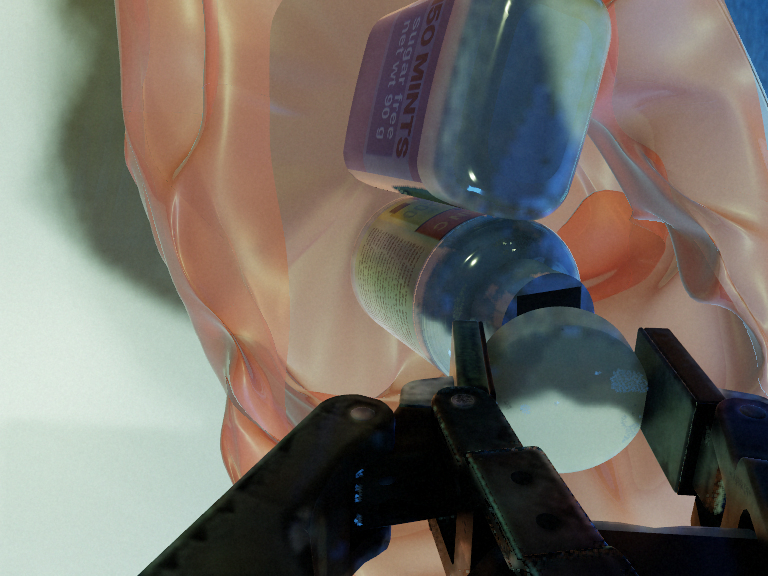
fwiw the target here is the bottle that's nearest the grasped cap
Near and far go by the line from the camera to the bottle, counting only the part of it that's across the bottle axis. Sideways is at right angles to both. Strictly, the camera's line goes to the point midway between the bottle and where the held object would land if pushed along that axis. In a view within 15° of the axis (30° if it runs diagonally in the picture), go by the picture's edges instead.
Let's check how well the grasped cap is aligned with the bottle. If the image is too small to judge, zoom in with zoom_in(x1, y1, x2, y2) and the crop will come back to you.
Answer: zoom_in(320, 90, 710, 480)
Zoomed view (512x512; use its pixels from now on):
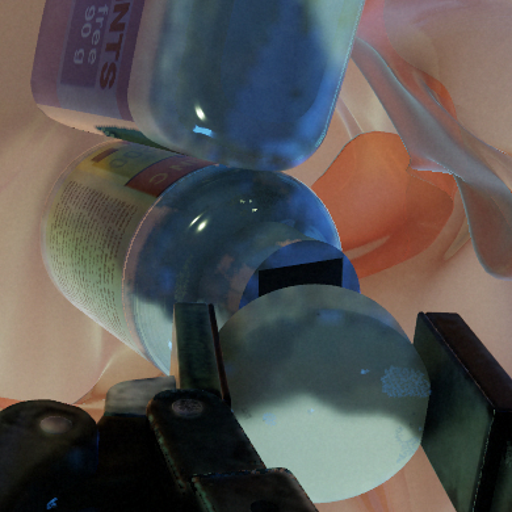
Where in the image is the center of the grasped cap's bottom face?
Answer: (307, 381)
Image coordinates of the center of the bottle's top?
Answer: (300, 311)
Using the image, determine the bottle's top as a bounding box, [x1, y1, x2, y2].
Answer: [236, 239, 360, 381]
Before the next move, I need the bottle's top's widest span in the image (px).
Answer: 147
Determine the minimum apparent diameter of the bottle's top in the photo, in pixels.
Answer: 116
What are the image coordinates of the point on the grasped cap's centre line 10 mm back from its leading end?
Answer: (317, 408)
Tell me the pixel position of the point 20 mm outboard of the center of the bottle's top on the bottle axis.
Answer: (362, 340)
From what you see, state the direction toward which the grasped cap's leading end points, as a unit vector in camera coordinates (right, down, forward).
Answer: [0.06, -0.36, 0.93]
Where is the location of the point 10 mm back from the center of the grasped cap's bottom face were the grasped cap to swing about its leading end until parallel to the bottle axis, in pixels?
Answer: (340, 400)
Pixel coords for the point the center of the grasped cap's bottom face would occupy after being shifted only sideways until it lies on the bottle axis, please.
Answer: (364, 341)
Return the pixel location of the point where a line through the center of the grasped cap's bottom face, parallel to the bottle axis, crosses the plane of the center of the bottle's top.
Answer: (247, 346)
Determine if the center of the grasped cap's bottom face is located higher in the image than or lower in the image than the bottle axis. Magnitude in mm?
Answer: 11.6 mm lower
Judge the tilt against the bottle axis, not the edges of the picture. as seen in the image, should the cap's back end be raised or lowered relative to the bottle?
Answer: it should be raised.
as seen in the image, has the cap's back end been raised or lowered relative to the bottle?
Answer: it's been lowered.
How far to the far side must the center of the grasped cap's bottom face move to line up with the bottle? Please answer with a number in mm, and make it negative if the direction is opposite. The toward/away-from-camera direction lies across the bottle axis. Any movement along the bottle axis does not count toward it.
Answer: 7.9
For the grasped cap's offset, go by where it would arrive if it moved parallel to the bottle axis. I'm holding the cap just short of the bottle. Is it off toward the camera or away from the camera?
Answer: It's off toward the camera.
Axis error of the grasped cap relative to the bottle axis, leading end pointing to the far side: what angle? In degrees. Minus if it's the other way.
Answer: 18.7
